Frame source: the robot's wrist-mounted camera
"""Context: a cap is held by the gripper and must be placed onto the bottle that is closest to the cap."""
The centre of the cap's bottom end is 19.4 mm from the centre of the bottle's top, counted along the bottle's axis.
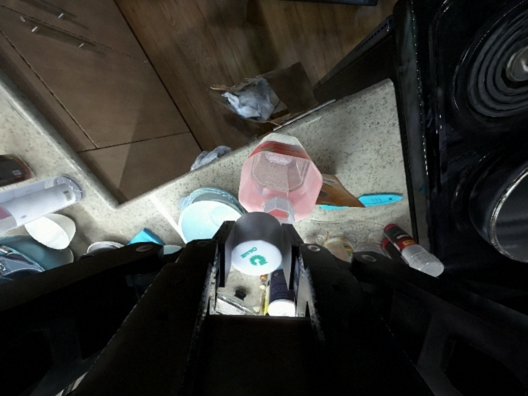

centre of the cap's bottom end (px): [257, 231]
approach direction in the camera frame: [0.09, -0.44, 0.90]

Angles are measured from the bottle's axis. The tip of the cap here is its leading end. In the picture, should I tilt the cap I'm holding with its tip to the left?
No

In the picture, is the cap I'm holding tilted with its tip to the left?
Yes

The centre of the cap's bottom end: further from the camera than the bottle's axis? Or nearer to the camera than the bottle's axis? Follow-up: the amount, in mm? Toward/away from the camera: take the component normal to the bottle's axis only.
4.4 mm nearer

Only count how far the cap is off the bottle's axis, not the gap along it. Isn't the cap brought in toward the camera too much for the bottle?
Yes
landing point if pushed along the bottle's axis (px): [260, 215]
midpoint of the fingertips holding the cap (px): [257, 235]
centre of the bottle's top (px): [277, 222]
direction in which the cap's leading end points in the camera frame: [0.00, -0.50, 0.87]

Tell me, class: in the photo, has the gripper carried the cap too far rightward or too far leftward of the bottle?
It has carried it too far leftward.

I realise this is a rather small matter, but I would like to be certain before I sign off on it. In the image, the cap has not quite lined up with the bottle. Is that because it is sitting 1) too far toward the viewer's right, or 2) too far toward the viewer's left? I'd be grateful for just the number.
2
